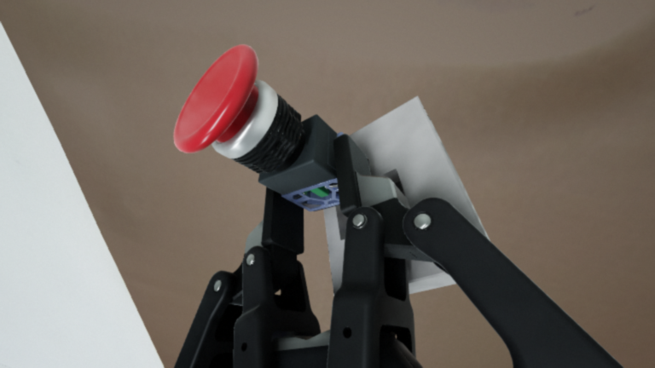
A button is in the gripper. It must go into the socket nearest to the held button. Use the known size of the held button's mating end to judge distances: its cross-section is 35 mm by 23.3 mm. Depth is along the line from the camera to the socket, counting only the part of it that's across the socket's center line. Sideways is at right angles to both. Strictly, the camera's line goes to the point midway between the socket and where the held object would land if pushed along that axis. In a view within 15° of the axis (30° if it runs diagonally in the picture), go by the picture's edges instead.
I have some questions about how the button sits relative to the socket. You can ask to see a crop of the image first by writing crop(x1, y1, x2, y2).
crop(160, 0, 480, 320)
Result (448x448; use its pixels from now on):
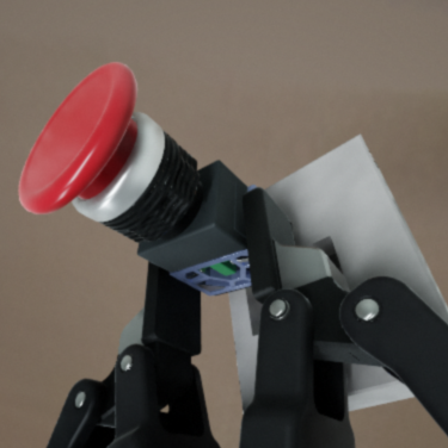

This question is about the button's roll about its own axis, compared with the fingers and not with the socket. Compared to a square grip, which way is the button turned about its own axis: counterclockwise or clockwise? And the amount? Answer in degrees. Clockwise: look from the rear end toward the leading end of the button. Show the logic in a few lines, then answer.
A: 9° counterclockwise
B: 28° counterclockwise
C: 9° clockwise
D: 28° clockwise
Across its leading end, its midline runs from [252, 287] to [252, 236]
Square in the fingers, that would run from [256, 286] to [249, 238]
So it's rolled about 9° clockwise
Answer: C

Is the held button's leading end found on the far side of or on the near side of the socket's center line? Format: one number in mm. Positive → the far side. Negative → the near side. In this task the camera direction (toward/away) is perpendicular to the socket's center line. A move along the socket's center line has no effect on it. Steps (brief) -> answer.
Leading end at [252, 261], socket at [291, 286]
Gap along the axis ≈ 1.4 mm
Pushed straight in, it lands at [254, 262]
Its miss has a component of 43.5 px to the far side
Scale that way ≈ 2.19 px/mm
Offset = 43.5 / 2.19 = 19.9 mm
Answer: 19.9

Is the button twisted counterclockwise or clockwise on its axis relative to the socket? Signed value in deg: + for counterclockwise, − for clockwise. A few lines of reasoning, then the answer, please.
Across its leading end, its midline runs from [252, 287] to [252, 236]
Matched to the socket, that would run from [256, 286] to [248, 238]
So it's rolled about 10° clockwise
Answer: -10

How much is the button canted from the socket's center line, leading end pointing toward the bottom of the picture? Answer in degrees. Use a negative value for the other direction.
0

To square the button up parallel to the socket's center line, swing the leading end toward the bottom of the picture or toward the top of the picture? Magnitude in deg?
0°

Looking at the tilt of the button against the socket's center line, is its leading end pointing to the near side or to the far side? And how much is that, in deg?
0°
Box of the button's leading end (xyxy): [215, 223, 295, 296]
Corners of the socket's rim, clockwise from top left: [243, 275], [330, 235], [351, 299], [252, 336]
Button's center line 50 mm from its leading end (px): [153, 191]
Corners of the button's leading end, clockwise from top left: [217, 248], [292, 223], [295, 276], [215, 296]
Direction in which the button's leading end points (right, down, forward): [0.59, 0.39, 0.71]
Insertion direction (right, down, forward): [0.59, 0.39, 0.71]
